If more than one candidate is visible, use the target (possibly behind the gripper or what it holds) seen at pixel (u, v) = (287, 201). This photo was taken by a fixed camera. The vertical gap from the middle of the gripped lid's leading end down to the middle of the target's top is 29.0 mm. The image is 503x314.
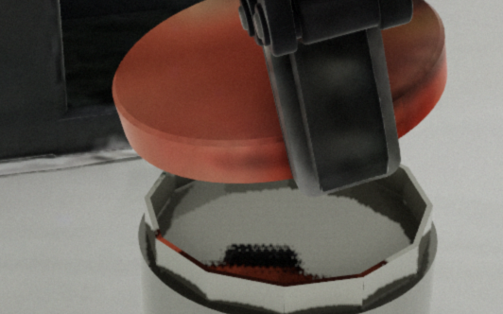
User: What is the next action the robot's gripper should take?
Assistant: Swing the gripped lid's rear end 11° right and 2° away from the camera, pivoting on its bottom. Shift the gripped lid 1.7 mm right and 2.5 mm towards the camera. Then slide it straight on.
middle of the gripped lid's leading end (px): [282, 89]
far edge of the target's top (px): [288, 131]
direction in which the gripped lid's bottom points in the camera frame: [0.22, 0.83, 0.51]
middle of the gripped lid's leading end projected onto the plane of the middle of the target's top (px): [280, 195]
